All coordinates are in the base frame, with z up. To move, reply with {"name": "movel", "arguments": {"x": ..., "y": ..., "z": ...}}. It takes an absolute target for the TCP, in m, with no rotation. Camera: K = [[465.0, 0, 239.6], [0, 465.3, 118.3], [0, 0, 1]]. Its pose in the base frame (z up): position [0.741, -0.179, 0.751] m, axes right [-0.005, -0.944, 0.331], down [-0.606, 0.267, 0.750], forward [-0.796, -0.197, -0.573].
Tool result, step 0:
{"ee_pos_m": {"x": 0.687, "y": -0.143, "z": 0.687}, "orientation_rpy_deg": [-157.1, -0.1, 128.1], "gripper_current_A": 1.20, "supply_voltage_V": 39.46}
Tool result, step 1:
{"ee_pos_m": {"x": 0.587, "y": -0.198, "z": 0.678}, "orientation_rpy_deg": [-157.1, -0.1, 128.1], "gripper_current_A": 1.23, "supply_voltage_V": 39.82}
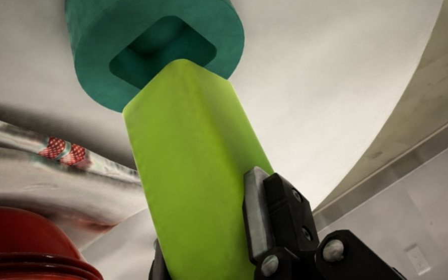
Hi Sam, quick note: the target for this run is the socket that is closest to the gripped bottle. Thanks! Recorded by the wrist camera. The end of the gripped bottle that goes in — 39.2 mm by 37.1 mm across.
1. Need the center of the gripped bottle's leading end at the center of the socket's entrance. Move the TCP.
{"name": "movel", "arguments": {"x": 0.589, "y": -0.198, "z": 0.655}}

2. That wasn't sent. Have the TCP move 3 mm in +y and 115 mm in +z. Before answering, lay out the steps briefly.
Now at {"x": 0.587, "y": -0.198, "z": 0.678}
Move by {"x": 0.000, "y": 0.003, "z": 0.115}
x: 0.587 + 0.000 = 0.587
y: -0.198 + 0.003 = -0.195
z: 0.678 + 0.115 = 0.793
So: {"name": "movel", "arguments": {"x": 0.587, "y": -0.195, "z": 0.793}}

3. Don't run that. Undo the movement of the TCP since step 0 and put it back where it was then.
{"name": "movel", "arguments": {"x": 0.687, "y": -0.143, "z": 0.687}}
